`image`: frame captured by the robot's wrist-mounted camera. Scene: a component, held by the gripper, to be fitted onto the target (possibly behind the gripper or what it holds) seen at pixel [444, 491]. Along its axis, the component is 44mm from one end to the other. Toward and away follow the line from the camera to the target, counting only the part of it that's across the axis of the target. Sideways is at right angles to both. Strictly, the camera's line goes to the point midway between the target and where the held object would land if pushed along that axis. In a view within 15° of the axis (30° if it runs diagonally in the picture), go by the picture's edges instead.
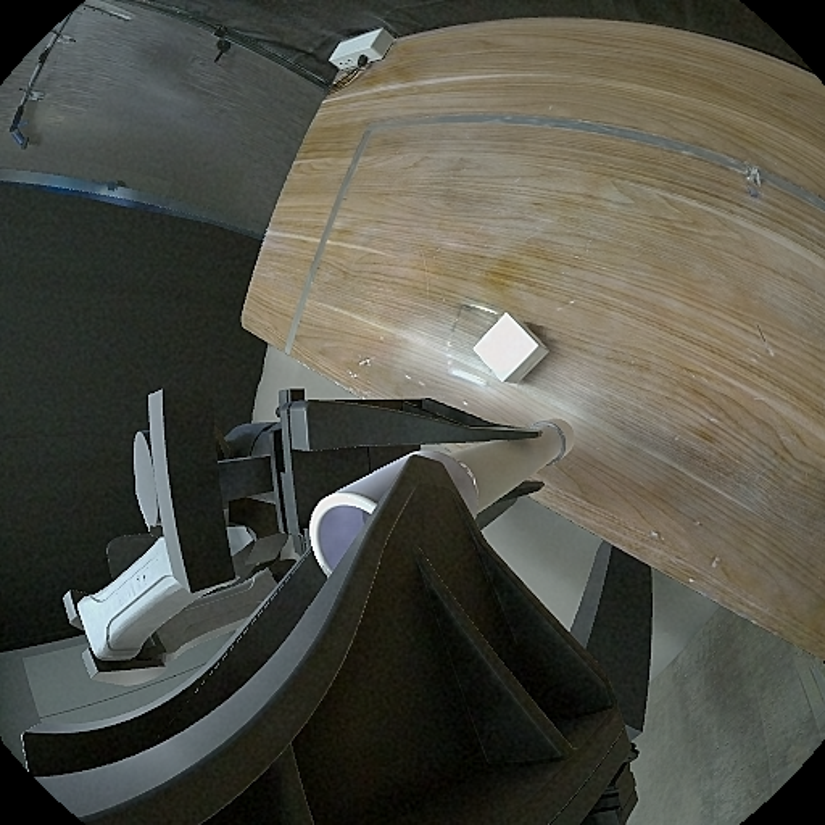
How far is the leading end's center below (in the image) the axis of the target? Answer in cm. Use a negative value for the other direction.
-0.03

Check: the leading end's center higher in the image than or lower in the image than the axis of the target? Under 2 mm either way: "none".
none

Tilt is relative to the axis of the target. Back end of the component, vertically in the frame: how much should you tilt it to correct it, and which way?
8.6°, up

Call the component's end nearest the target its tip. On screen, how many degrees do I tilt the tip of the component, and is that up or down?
8.6°, down

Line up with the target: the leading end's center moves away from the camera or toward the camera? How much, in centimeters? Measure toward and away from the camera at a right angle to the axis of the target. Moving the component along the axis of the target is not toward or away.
away, 0.03 cm

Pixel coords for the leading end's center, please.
(433, 496)

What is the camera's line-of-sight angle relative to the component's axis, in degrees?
33.8°

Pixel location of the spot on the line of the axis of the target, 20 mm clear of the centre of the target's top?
(414, 505)

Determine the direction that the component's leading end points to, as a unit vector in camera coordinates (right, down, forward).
[0.48, -0.16, 0.86]

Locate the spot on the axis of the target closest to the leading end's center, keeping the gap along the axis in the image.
(432, 497)

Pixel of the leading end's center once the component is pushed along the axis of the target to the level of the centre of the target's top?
(444, 490)
